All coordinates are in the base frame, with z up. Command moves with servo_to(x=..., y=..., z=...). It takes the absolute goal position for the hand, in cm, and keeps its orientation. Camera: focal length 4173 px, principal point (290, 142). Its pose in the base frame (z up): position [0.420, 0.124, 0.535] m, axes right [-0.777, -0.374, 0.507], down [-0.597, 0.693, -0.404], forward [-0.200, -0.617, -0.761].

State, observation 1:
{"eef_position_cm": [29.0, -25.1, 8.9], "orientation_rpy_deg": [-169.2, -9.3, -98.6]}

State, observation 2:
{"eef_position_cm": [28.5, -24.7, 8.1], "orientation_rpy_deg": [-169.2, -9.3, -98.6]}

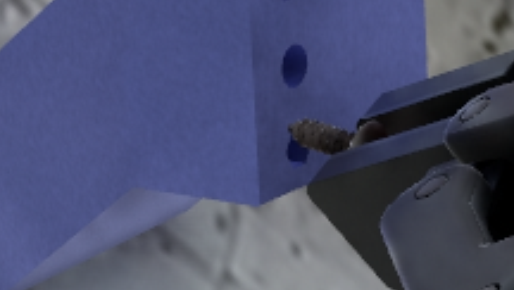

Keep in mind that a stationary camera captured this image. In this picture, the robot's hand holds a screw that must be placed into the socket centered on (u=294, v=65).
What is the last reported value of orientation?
[-169.2, -9.3, -98.6]
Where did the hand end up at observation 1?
[29.0, -25.1, 8.9]
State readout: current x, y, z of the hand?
[28.5, -24.7, 8.1]
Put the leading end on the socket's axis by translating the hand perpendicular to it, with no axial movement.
servo_to(x=28.7, y=-25.6, z=8.4)
